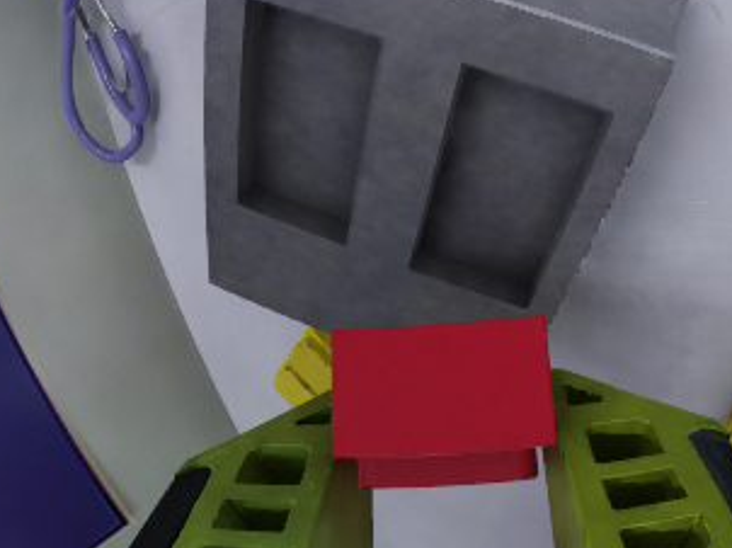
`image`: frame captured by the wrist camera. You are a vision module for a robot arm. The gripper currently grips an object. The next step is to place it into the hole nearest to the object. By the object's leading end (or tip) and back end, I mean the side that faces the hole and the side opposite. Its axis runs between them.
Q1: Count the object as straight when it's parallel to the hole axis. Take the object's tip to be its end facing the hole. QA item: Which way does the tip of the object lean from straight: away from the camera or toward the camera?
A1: The tip leans 28° toward the camera.
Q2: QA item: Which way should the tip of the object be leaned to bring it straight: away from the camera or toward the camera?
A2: The tip should be leaned 28° away from the camera.
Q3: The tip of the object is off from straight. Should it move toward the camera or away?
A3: away
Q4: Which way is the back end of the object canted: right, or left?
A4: It's canted right.
